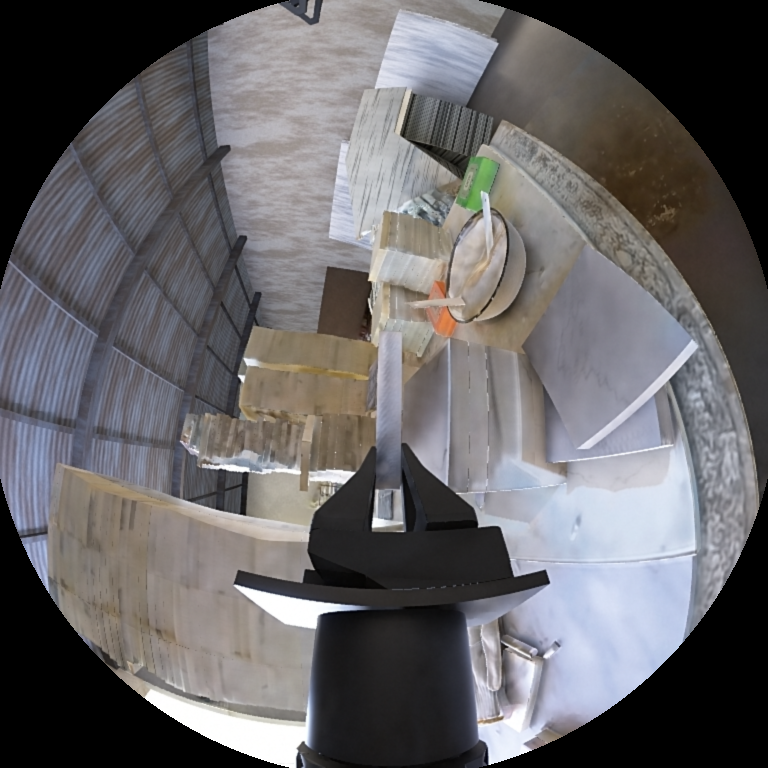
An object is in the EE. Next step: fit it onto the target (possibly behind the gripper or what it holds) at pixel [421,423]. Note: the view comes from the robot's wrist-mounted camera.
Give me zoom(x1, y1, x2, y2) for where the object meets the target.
zoom(280, 280, 550, 550)
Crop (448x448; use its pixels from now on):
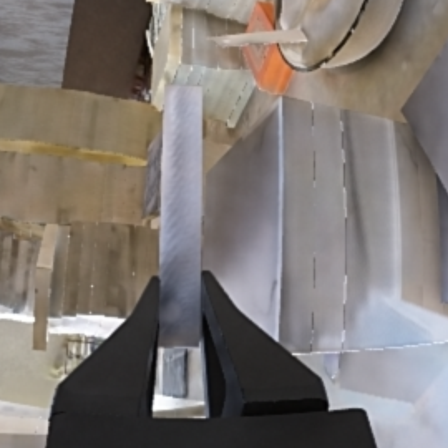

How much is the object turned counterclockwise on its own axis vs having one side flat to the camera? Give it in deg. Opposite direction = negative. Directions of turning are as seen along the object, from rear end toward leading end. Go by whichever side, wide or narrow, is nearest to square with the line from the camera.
+7.4

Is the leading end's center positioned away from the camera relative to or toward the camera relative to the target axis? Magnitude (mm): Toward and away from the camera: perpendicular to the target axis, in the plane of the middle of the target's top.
Can't tell exactly from this view: probably between 5.0 mm toward and 5.0 mm away. A closer look or another angle would help.

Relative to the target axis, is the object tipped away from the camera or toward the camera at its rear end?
Away

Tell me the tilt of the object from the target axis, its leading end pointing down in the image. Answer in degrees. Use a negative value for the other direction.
-4.3

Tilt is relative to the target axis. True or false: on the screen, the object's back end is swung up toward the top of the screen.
False

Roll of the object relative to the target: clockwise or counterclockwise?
Clockwise

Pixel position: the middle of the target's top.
(234, 238)

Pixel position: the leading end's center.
(192, 225)

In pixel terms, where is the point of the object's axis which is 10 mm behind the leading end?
(171, 224)

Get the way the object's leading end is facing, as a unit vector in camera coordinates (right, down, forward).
[1.00, 0.03, 0.02]

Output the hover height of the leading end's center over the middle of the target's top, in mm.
21.4

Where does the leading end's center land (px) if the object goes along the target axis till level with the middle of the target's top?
(235, 229)

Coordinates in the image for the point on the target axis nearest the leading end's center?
(191, 234)
